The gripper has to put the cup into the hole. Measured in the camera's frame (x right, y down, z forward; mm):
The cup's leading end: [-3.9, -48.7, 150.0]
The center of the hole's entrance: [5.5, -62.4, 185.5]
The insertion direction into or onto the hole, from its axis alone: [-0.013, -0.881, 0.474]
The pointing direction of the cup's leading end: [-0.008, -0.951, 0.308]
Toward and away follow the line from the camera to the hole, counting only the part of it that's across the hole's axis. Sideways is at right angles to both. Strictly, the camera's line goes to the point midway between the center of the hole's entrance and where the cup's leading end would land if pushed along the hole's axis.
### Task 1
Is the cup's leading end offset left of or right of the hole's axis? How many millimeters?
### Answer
Left, 9.3 mm
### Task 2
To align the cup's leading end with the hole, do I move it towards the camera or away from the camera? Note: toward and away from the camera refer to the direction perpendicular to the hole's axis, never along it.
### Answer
Away
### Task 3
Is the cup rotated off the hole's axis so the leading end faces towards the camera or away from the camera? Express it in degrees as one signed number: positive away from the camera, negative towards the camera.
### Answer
-10.3
